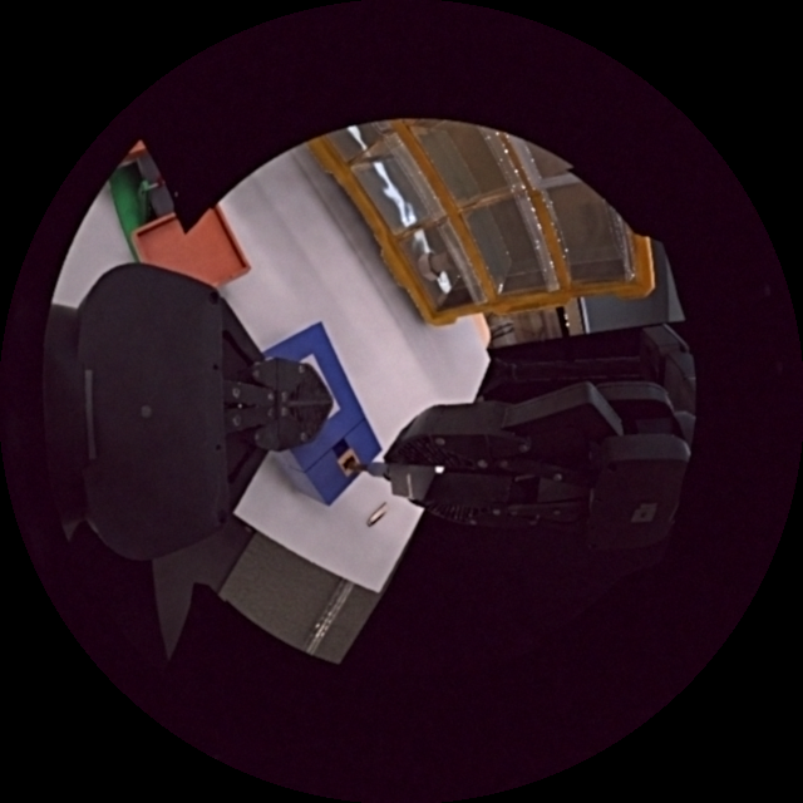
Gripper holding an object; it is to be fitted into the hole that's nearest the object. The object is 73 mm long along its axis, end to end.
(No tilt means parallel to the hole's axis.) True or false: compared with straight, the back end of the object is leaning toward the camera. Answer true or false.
false
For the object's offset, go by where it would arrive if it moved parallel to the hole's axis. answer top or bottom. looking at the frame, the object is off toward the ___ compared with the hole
bottom
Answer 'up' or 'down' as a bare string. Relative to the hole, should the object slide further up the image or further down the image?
up
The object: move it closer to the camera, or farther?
Farther
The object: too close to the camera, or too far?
Too close
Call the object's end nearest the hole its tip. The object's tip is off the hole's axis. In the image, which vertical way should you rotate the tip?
Up
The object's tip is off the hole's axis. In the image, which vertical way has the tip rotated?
Down
